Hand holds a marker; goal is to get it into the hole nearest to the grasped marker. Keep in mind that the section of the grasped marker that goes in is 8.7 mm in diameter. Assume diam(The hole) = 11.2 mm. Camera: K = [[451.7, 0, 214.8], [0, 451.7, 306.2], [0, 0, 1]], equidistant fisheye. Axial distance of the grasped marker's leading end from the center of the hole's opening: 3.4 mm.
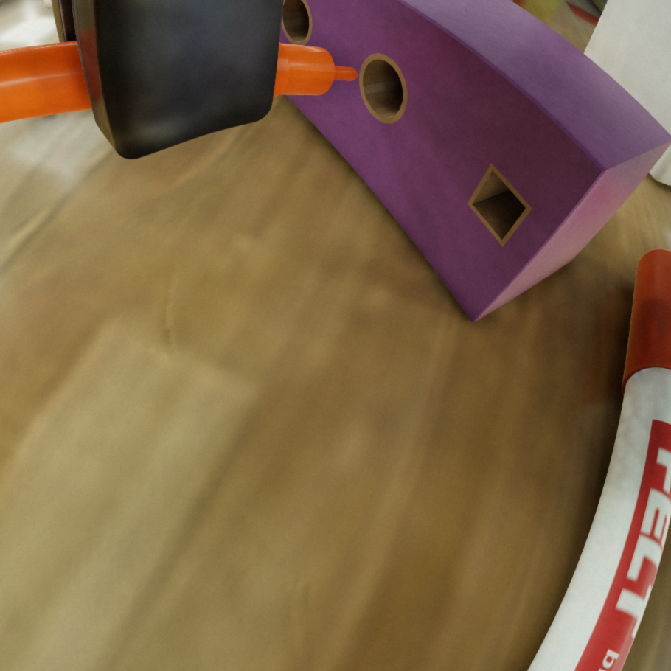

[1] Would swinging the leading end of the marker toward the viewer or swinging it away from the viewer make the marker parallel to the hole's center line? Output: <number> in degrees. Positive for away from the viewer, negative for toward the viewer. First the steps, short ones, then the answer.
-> If it were straight, the marker would be seen about 52° from end-on
It's seen about 42° from end-on
Its tail end leans 52 - 42 = 10° toward the viewer, so its leading end points away from the viewer
Final answer: -10
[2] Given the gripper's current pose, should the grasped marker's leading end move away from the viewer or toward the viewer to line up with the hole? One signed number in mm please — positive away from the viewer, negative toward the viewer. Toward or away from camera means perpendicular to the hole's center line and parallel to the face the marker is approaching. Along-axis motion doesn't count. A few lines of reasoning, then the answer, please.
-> Leading end at (355, 74), hole at (382, 88)
Gap along the axis ≈ 3.4 mm
Pushed straight in, it lands at (369, 72)
Its miss has a component of 9.5 px away from the viewer
Scale that way ≈ 3.36 px/mm
Offset = 9.5 / 3.36 = 2.8 mm
Final answer: -2.8
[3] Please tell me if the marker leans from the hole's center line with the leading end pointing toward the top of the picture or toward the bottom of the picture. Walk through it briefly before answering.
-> Leading end at (355, 74)
50 mm back along its center line: (79, 78)
If it were straight, that would be at (81, 139)
The difference has a component of 52.8 px toward the top of the picture
At about 6.91 px/mm, that's 52.8 / 6.91 = 7.6 mm
Its tail end leans asin(7.6 / 50) = 9° that way, so its leading end points toward the bottom of the picture
Final answer: down
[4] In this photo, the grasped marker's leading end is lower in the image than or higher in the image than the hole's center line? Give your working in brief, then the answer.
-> Leading end at (355, 74), hole at (382, 88)
Gap along the axis ≈ 3.4 mm
Pushed straight in, it lands at (369, 72)
Its miss has a component of 17.7 px toward the top of the picture
Scale that way ≈ 5.24 px/mm
Offset = 17.7 / 5.24 = 3.4 mm
Final answer: higher
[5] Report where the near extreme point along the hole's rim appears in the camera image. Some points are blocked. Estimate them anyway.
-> (402, 86)
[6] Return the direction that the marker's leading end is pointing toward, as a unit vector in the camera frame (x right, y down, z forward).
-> [0.86, -0.27, 0.43]
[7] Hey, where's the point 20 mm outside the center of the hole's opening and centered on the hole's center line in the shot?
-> (290, 105)
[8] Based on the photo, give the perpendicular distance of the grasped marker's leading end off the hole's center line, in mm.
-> 4.4
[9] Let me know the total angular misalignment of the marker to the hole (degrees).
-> 14
